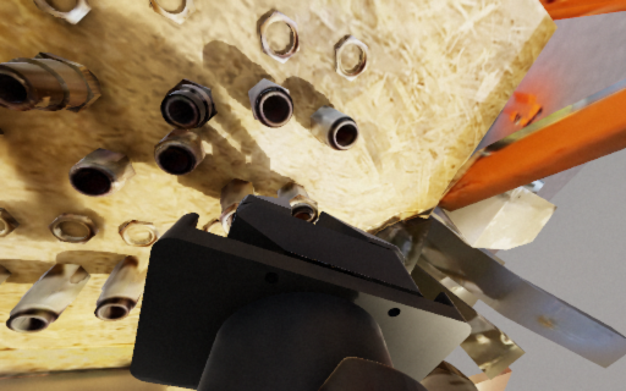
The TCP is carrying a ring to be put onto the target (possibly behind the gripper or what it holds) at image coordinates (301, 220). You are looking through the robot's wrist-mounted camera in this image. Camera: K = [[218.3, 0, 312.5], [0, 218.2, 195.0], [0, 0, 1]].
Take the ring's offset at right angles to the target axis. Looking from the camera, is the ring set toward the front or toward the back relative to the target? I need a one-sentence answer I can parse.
It is set toward the front.
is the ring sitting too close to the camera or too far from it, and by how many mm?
too close to the camera, 12 mm
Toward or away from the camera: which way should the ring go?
Away from the camera
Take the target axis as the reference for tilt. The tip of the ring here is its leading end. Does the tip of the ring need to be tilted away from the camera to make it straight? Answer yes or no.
no
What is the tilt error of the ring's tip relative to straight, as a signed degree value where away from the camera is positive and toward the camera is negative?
+6°
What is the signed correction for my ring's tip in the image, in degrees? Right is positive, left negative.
-14°
